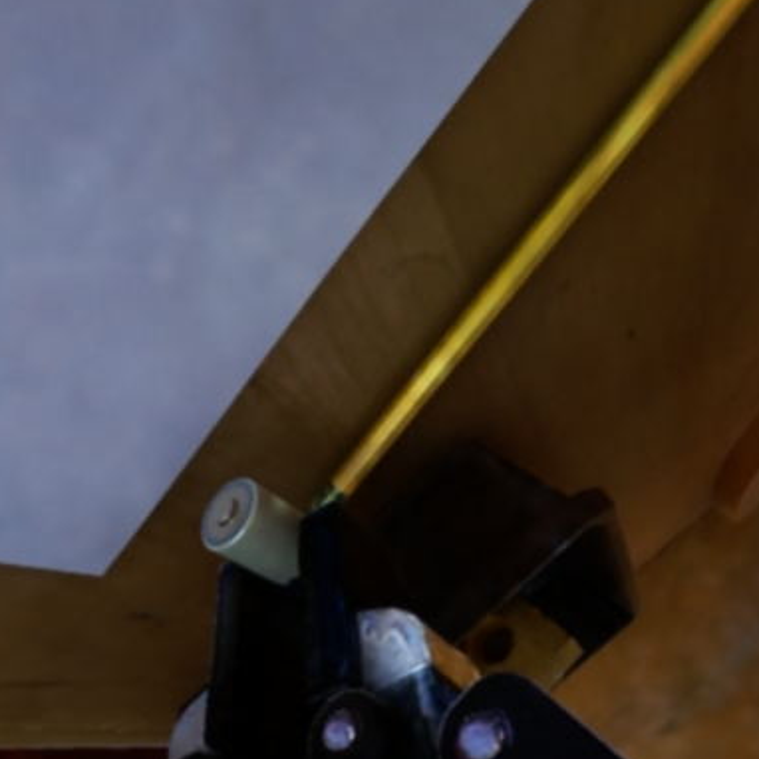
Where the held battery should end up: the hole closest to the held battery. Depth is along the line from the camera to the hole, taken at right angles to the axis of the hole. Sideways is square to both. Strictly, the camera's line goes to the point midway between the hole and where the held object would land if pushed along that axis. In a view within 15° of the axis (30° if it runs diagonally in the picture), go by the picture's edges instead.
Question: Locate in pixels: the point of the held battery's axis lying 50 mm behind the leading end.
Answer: [224, 510]
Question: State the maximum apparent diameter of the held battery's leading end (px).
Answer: 61 px
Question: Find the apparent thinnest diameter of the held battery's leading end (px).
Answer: 47 px
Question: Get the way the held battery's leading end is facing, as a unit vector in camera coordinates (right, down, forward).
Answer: [0.63, 0.43, 0.65]
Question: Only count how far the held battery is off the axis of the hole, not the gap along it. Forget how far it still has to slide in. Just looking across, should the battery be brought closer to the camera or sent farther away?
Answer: closer
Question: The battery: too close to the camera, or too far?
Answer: Too far
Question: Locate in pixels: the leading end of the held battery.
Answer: [386, 604]
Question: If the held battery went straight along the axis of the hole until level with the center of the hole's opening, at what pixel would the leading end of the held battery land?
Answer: [456, 642]
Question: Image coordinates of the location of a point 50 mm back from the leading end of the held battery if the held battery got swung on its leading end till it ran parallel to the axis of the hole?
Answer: [266, 540]
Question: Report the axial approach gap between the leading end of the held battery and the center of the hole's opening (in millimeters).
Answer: 56.9 mm
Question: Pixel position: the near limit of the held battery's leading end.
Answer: [407, 617]
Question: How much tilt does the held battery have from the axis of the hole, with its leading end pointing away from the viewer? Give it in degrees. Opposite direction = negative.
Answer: -15
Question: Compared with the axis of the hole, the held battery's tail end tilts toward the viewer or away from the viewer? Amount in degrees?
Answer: Away, 15°
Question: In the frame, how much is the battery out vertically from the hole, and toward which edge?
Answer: 5.7 mm, toward the bottom edge
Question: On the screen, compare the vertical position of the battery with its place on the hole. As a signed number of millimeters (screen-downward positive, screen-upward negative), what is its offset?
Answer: +5.7 mm
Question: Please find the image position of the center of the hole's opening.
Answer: [488, 639]
